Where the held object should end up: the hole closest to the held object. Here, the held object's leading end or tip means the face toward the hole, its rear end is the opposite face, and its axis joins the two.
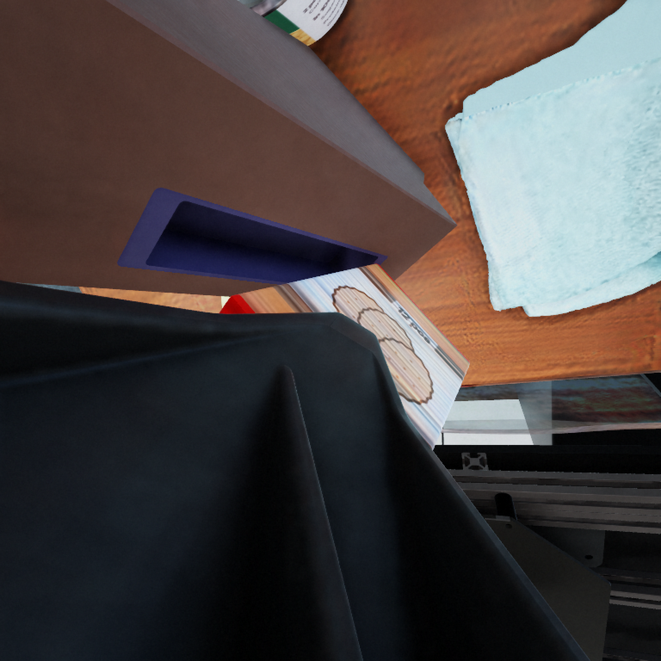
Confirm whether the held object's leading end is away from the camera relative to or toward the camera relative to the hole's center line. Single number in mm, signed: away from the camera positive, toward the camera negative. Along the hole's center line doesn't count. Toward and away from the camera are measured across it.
0
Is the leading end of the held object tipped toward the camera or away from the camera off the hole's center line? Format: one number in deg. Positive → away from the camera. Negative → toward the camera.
-11
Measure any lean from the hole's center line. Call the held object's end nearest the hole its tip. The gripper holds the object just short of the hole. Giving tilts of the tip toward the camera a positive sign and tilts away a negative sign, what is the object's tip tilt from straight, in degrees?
+11°
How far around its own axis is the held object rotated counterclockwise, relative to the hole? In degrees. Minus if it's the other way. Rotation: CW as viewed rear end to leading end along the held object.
1
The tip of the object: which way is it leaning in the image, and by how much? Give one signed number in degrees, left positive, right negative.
11°
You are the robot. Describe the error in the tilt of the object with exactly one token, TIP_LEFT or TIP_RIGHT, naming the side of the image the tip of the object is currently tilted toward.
TIP_LEFT
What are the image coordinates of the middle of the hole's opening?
(290, 259)
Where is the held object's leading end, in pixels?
(310, 293)
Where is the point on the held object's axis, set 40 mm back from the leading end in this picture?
(407, 402)
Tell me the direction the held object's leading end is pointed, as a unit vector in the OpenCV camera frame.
[-0.65, -0.74, 0.15]
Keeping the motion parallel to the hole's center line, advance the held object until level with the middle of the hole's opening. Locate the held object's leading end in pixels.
(291, 259)
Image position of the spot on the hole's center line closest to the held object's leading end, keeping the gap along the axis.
(309, 293)
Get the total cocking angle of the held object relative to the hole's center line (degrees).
16°
